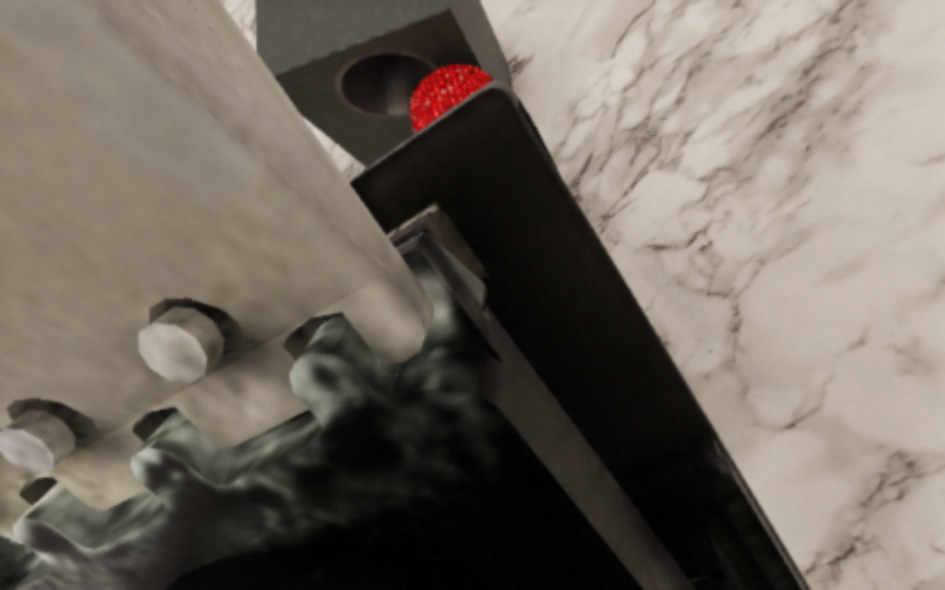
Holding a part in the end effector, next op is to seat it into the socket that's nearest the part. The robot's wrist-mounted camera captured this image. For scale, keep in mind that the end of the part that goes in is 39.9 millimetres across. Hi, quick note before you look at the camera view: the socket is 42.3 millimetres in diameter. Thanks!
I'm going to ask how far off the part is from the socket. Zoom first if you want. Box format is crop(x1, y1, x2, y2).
crop(300, 0, 620, 320)
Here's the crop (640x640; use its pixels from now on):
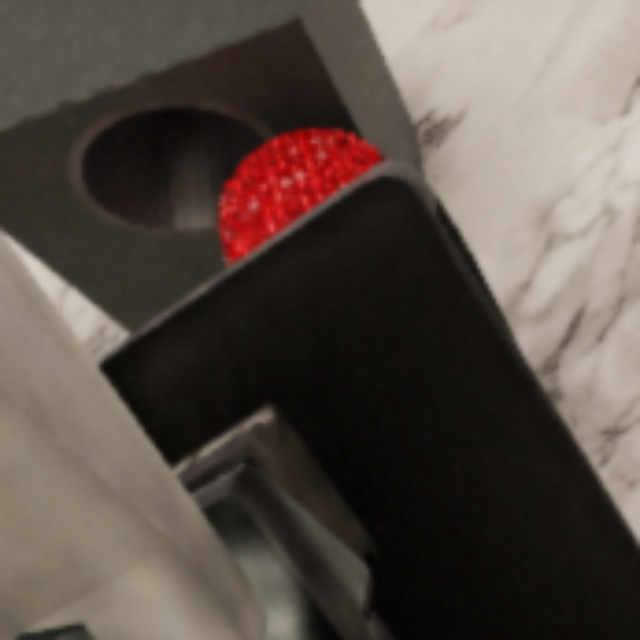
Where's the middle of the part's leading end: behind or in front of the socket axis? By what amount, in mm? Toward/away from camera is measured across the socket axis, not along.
2.2 mm in front
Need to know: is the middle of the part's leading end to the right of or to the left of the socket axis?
Right
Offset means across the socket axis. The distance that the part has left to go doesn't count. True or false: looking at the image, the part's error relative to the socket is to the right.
True
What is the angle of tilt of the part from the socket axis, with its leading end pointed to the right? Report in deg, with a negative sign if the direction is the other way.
-5
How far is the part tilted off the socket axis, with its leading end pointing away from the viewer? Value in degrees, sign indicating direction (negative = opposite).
18
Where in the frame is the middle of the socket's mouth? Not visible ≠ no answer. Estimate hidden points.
(179, 174)
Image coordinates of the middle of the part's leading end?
(306, 203)
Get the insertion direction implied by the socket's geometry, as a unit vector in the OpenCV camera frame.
[-0.12, -0.96, 0.24]
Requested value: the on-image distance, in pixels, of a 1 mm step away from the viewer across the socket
2.9
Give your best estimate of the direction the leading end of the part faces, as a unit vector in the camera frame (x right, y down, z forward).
[-0.20, -0.83, 0.51]
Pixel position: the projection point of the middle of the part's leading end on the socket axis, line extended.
(184, 221)
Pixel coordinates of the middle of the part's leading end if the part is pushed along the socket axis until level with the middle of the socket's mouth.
(300, 156)
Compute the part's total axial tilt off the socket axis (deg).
18
